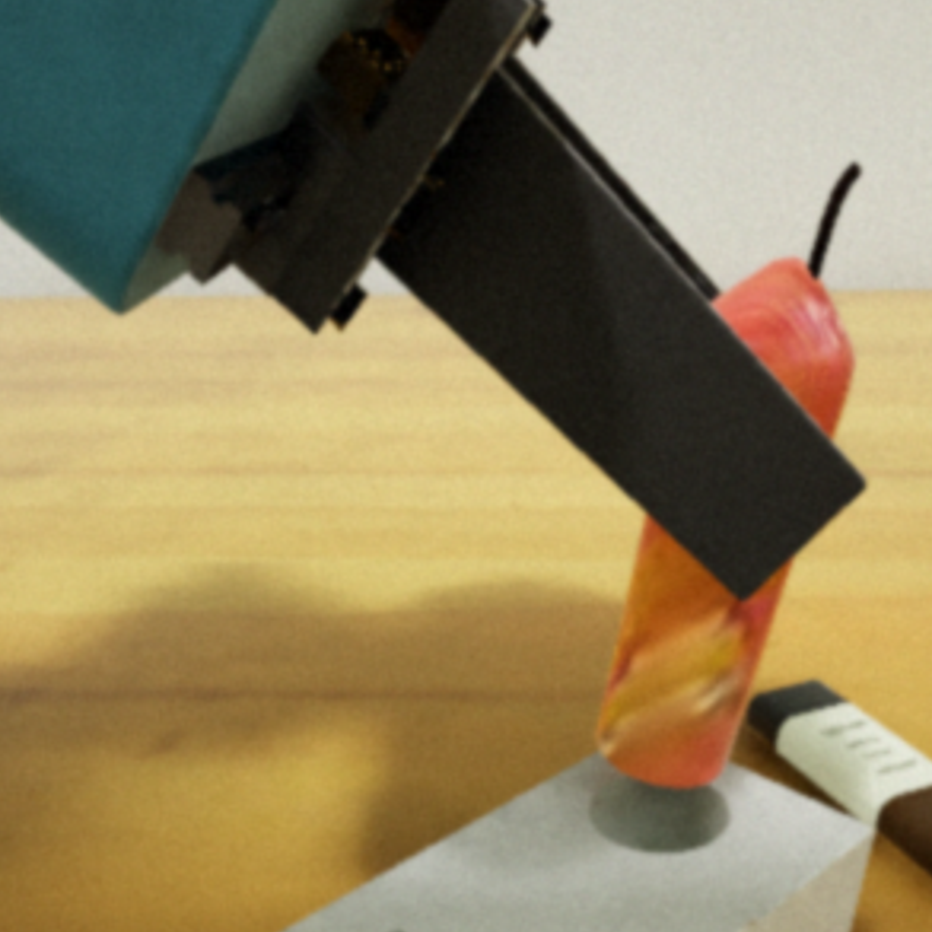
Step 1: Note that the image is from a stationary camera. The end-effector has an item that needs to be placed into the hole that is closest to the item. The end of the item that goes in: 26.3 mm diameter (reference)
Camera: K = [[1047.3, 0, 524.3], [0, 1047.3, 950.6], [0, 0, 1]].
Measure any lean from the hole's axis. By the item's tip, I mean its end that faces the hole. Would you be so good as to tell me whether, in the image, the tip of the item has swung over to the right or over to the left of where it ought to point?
It has swung 10° over to the left.
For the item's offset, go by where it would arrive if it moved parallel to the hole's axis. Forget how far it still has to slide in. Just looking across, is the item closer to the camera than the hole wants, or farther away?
farther away
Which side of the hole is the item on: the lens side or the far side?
the far side
